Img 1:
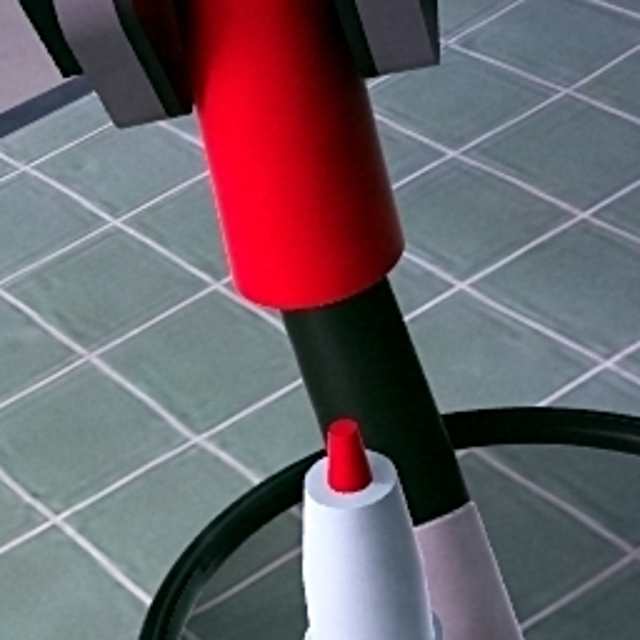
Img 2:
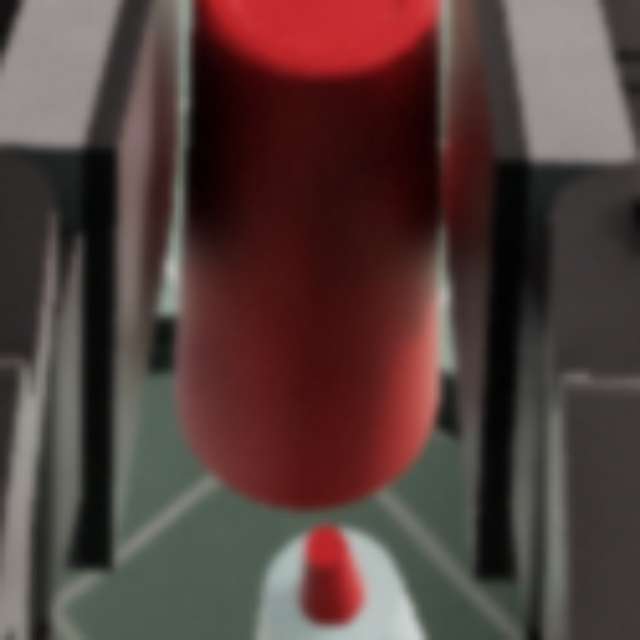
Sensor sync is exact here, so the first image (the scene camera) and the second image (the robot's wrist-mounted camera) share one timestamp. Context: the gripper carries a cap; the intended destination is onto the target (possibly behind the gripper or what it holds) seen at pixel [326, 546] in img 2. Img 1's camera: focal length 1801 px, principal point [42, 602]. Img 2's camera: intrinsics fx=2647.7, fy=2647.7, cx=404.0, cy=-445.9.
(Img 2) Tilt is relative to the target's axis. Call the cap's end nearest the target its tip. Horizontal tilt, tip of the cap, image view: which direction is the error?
Left
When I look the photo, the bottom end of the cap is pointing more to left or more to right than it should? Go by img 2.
left
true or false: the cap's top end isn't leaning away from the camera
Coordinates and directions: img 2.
true
